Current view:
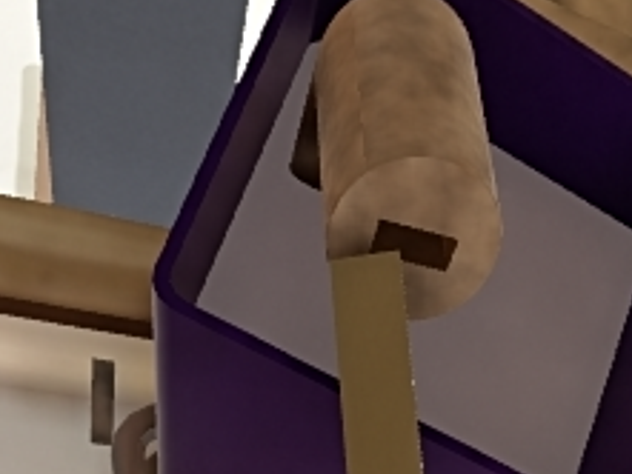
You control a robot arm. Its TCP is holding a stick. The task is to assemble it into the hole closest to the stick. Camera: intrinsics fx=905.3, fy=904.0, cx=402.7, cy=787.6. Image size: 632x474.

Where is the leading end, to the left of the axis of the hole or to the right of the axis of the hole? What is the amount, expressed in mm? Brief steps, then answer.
Leading end at (365, 264), hole at (414, 246)
Gap along the axis ≈ 2.4 mm
Pushed straight in, it lands at (364, 251)
Its miss has a component of 49.5 px left
Scale that way ≈ 7.72 px/mm
Offset = 49.5 / 7.72 = 6.4 mm
Answer: Left, 6.4 mm
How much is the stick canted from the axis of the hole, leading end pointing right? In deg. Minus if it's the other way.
0
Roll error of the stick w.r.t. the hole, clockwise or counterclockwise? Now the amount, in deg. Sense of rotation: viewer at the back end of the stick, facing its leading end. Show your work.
Across its leading end, its midline runs from (331, 269) to (400, 259)
Matched to the hole, that would run from (332, 257) to (399, 270)
So it's rolled about 24° counterclockwise
Answer: Counterclockwise, 24°
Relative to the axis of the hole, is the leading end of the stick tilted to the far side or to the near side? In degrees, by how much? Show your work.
If it were straight, the stick would be seen about 37° from end-on
It's seen about 47° from end-on
Its back end leans 47 - 37 = 10° to the far side, so its leading end points to the near side
Answer: Near side, 10°
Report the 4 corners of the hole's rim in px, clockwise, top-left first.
(379, 218), (459, 239), (446, 272), (369, 252)
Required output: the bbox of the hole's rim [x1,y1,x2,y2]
[369, 218, 459, 272]
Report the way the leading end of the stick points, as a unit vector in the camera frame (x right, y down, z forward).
[-0.09, -0.97, 0.23]
